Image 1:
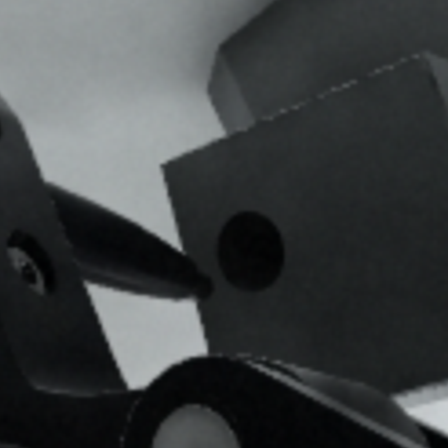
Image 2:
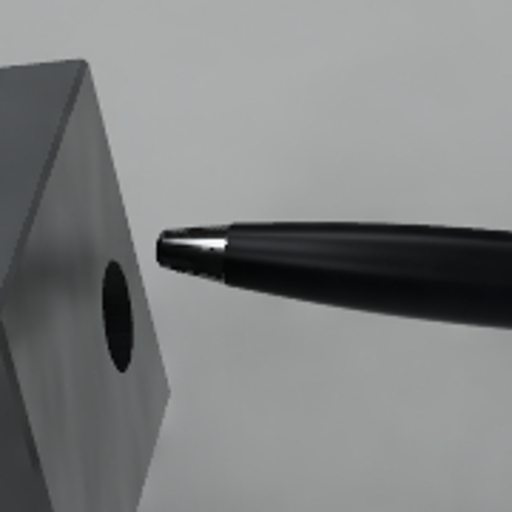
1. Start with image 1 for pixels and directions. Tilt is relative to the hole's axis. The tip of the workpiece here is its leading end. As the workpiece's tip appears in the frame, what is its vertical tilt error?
Tip tilted down
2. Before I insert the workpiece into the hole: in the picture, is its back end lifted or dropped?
Lifted
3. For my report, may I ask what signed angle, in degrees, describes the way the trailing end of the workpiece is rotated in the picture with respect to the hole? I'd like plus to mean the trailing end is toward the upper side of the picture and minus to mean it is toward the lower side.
+10°
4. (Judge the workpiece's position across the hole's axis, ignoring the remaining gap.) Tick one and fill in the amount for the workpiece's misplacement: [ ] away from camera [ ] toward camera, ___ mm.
Away from camera, 5 mm
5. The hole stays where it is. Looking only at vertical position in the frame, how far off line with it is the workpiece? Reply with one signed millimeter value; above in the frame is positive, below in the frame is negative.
-5 mm
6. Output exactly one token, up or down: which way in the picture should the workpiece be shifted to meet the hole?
up
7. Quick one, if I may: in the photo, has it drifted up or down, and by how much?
Down, 5 mm
